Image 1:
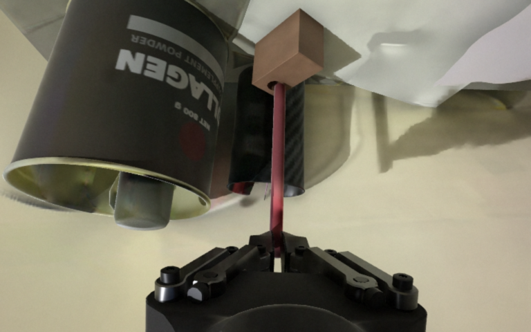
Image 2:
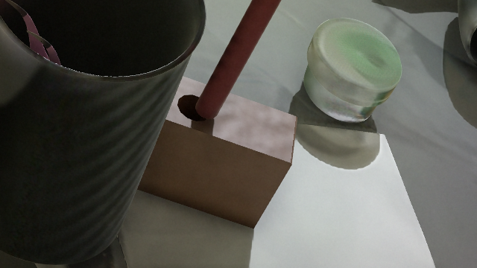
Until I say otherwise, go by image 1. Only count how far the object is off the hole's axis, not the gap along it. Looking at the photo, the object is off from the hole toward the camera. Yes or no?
Yes

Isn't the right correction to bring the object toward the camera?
No

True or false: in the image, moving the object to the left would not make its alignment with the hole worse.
True

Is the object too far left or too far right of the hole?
right
